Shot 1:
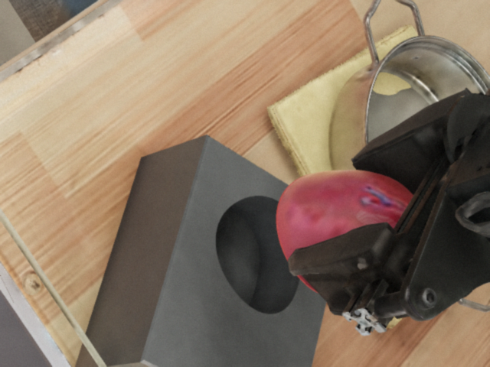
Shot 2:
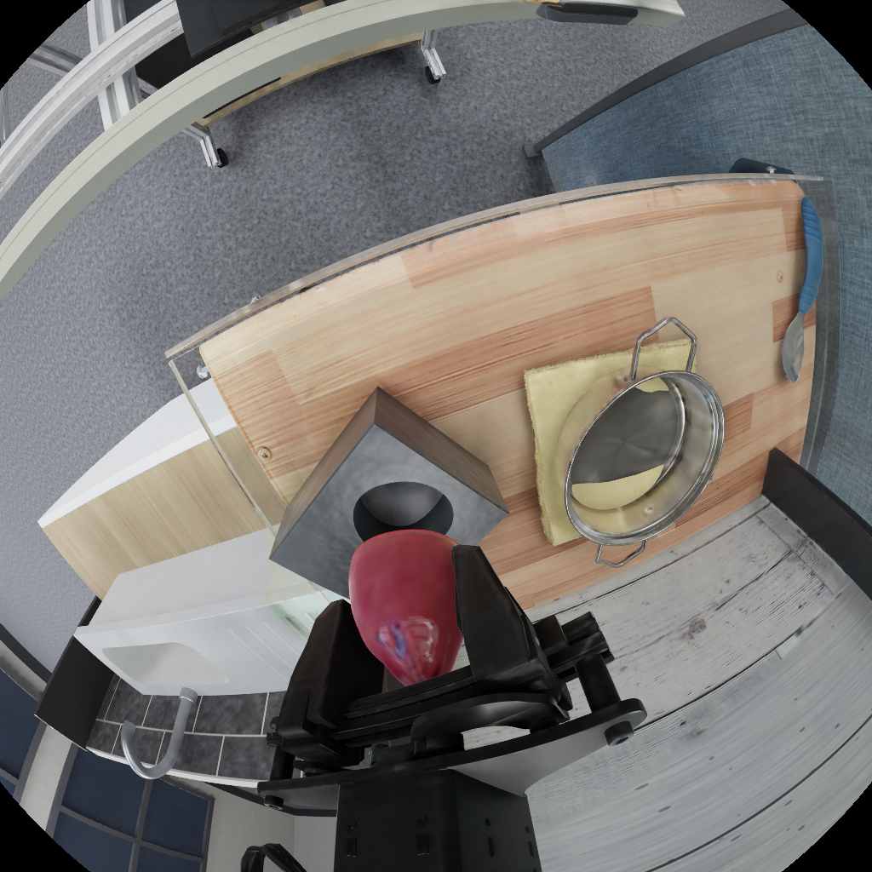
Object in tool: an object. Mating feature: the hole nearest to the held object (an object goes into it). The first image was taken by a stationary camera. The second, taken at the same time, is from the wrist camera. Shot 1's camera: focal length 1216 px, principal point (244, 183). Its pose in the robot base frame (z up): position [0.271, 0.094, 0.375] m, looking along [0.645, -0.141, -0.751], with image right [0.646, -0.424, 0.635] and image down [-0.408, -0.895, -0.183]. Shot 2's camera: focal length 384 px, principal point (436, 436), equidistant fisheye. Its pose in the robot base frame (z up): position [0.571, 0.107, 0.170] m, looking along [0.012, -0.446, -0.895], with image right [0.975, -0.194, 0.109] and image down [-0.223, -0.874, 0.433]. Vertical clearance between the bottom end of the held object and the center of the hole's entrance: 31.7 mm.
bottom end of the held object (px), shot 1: (321, 233)
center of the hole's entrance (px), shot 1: (262, 253)
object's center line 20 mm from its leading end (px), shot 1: (363, 226)
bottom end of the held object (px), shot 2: (408, 573)
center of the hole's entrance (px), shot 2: (402, 523)
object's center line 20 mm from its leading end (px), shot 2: (412, 618)
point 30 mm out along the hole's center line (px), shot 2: (406, 574)
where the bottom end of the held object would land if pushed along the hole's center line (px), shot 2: (404, 519)
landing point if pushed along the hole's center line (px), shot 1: (262, 247)
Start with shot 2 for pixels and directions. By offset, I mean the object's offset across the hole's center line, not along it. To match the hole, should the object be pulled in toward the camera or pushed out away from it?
Pushed out
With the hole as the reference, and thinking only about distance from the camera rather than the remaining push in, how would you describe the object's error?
Closer to the camera than the target
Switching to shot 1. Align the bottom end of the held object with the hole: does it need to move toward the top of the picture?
no
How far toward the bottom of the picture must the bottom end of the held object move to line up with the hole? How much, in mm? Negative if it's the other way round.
2.4
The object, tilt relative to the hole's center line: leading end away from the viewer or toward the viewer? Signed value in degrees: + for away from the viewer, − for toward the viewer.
0
